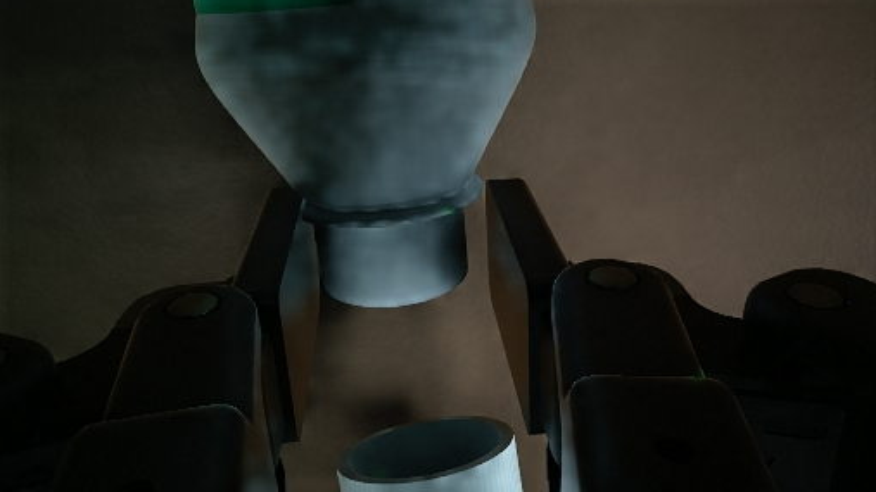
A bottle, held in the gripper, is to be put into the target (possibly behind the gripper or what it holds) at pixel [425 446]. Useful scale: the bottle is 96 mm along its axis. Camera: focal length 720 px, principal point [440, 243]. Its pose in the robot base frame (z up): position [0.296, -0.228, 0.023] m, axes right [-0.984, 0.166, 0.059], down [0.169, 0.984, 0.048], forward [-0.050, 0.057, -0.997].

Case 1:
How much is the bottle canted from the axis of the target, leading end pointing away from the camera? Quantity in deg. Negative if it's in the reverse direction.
18

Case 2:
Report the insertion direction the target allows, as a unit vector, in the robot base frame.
[0.00, 1.00, 0.00]

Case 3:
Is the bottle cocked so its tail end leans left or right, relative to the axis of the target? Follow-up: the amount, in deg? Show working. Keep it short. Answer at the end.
Leading end at [396, 277]
30 mm back along its center line: [374, 93]
If it were straight, that would be at [365, 95]
The difference has a component of 9.5 px right
At about 6.44 px/mm, that's 9.5 / 6.44 = 1.5 mm
Its tail end leans asin(1.5 / 30) = 3° that way, so its leading end points left
Final answer: 3° right

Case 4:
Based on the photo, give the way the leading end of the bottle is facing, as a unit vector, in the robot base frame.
[0.05, 0.95, -0.31]

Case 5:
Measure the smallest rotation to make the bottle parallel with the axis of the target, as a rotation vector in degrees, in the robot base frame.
[18, 0, 3]

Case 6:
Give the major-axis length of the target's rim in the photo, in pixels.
157

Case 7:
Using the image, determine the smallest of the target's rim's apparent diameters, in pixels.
52

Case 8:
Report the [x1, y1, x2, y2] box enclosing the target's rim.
[347, 419, 501, 478]

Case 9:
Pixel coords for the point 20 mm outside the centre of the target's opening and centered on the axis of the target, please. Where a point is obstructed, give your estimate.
[404, 328]

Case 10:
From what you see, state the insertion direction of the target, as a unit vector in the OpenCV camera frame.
[0.17, 0.98, 0.06]

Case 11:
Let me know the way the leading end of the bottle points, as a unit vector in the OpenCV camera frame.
[0.09, 0.93, 0.36]

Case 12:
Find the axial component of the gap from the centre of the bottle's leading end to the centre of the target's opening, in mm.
28.7

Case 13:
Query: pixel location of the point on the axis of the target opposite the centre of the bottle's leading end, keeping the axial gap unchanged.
[395, 277]
